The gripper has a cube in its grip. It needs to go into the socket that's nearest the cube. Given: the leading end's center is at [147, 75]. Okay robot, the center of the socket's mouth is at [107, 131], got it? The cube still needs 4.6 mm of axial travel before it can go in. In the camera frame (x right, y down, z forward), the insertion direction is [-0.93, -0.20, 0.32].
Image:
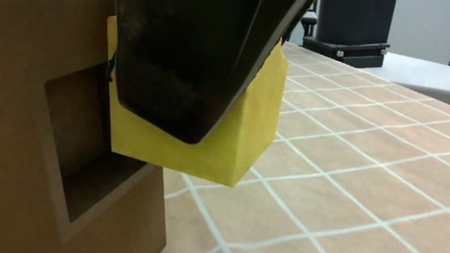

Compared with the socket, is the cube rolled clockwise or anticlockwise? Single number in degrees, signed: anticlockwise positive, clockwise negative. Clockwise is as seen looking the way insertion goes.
-1.5
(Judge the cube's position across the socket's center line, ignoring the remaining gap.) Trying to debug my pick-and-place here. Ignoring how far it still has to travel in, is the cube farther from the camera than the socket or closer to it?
Farther
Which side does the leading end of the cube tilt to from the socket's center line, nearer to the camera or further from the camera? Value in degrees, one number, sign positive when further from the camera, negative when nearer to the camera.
0.4
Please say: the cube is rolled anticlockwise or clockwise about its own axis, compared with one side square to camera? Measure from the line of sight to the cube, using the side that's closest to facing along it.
Anticlockwise
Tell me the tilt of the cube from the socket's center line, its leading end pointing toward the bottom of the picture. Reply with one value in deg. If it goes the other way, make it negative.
-4.3
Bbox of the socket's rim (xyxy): [43, 48, 148, 226]
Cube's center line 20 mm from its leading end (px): [211, 91]
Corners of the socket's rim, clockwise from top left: [43, 82], [140, 48], [148, 162], [70, 226]
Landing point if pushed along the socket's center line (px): [133, 73]
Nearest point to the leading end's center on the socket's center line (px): [122, 134]
